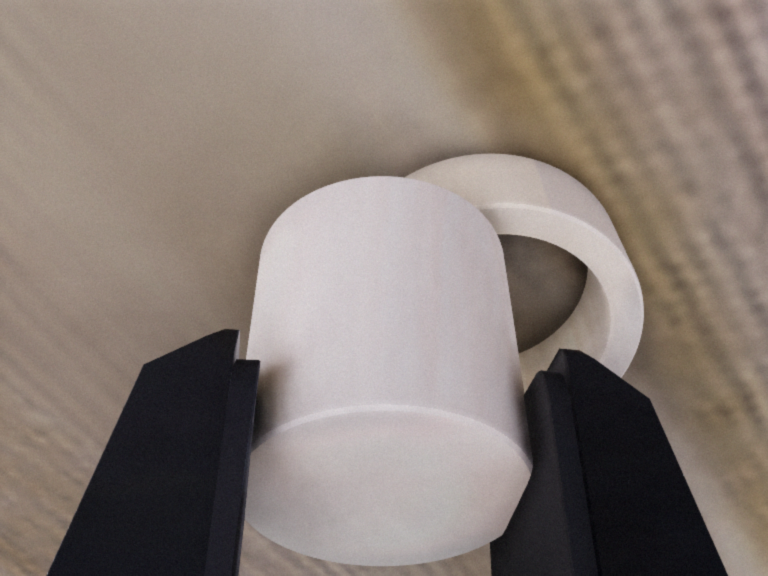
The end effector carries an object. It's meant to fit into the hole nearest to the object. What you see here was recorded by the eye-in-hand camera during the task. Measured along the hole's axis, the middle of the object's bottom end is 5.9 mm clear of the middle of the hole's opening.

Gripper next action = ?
Swing the object's tail end 2° to the right and 11° toward the viewer, pivoting on its leading end. Shift the object 12.8 mm to the right and 17.2 mm away from the viewer. Then slide it straight in.

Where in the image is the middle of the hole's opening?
(491, 338)

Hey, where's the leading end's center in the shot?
(382, 270)

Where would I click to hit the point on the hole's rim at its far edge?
(498, 425)

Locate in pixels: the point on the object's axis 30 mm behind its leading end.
(383, 491)

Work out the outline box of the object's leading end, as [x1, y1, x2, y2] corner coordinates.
[260, 174, 502, 348]

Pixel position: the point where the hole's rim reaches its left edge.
(372, 352)

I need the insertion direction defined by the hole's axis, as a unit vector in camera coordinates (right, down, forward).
[-0.02, -0.57, 0.82]

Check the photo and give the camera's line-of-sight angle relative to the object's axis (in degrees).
45°

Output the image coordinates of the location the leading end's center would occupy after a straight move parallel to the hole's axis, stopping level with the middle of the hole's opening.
(381, 244)

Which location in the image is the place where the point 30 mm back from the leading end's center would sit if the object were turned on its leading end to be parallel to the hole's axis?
(386, 452)

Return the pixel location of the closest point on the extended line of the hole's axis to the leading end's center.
(496, 366)
